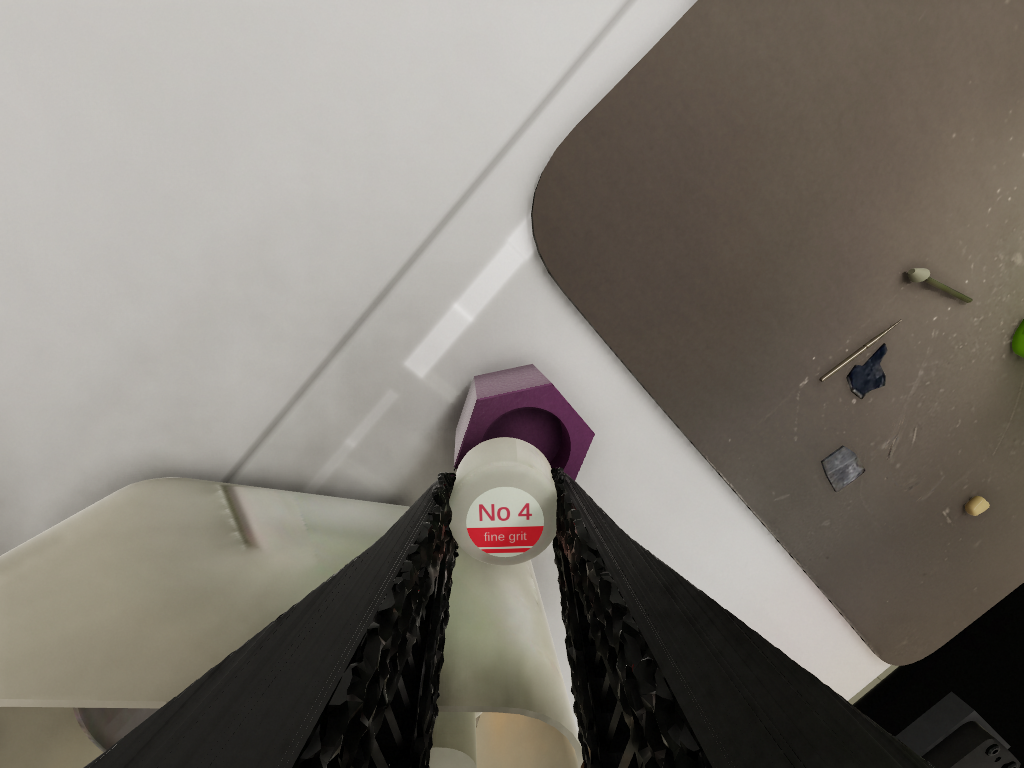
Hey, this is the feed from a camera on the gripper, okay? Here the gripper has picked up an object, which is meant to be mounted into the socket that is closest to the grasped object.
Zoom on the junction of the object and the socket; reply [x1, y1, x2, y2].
[360, 320, 620, 580]
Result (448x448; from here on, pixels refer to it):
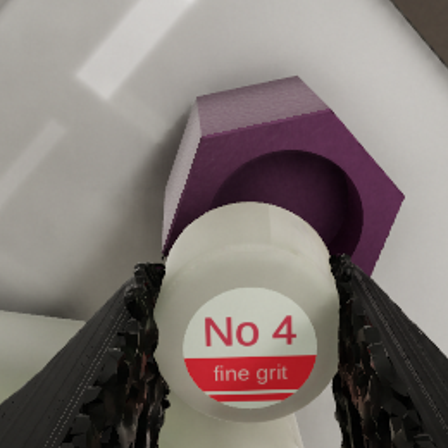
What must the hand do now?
Tilt the object's tail end 5.5° to the right and 5.7° away from the viewer, pivoting on its leading end. Move the object 9.9 mm to the right and 0.9 mm toward the viewer. Then push it straight in.
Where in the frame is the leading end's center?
(249, 282)
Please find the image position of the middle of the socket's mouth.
(286, 225)
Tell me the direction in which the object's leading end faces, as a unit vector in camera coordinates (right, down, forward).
[-0.02, -0.19, 0.98]
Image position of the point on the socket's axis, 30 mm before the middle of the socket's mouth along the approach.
(321, 313)
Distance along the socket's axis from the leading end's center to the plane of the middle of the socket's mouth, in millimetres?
14.1 mm
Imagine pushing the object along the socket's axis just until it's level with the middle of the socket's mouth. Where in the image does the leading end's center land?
(241, 244)
